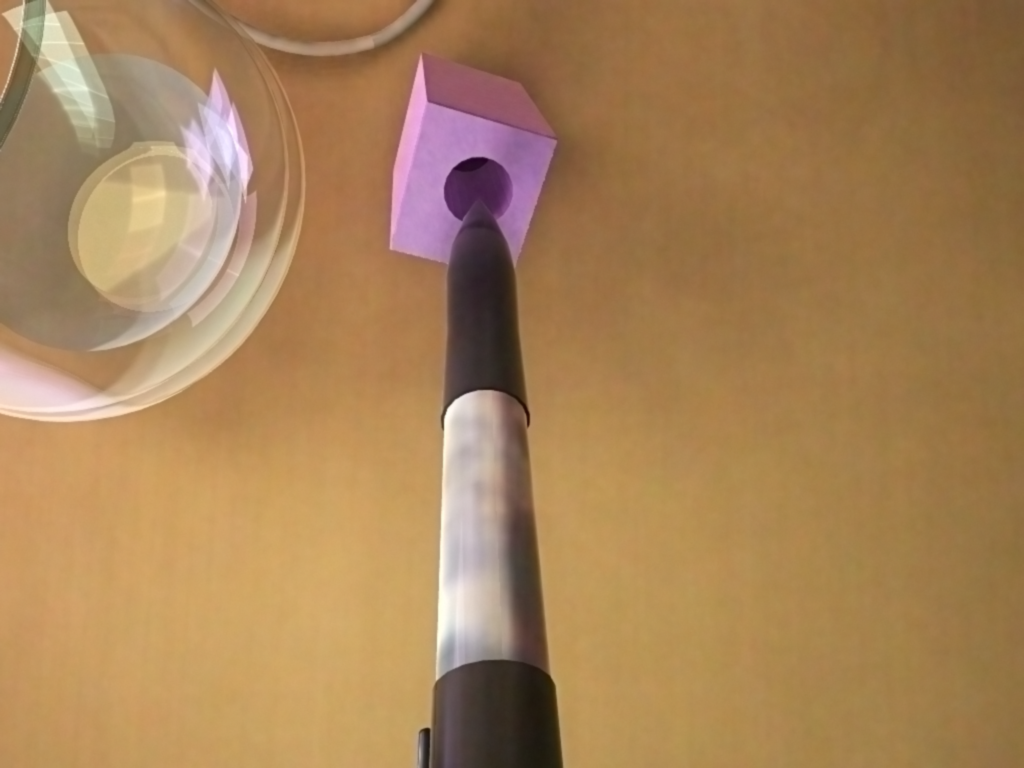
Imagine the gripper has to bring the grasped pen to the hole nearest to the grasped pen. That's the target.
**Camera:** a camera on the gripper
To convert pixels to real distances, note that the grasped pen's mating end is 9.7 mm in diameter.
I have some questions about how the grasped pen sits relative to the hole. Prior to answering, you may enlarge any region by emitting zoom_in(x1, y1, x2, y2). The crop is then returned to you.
zoom_in(420, 130, 610, 320)
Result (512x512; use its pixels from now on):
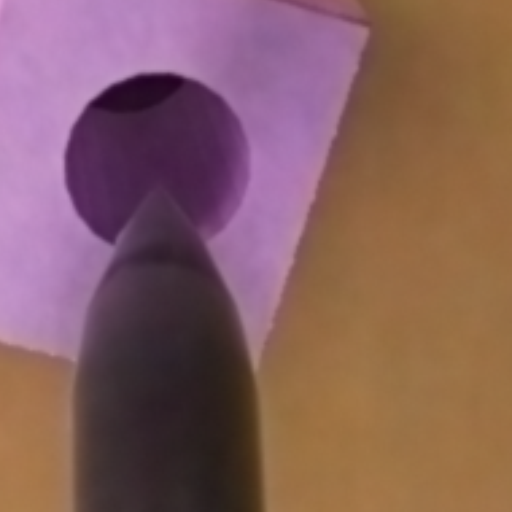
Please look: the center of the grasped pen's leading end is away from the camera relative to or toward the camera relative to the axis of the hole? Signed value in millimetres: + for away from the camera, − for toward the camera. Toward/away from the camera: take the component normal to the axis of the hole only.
0.0
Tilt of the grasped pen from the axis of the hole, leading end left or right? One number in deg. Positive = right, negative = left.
6
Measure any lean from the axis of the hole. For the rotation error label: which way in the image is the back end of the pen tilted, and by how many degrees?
Left, 6°
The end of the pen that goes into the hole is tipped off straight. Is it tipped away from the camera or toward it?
toward
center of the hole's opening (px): (157,166)
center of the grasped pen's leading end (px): (158,200)
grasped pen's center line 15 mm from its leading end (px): (163,332)
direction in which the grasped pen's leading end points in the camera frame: [-0.05, -0.64, 0.76]
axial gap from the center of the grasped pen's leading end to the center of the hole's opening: 6.2 mm
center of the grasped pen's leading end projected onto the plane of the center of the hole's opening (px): (150,169)
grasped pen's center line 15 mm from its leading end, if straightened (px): (181,290)
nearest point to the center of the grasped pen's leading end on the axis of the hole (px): (166,198)
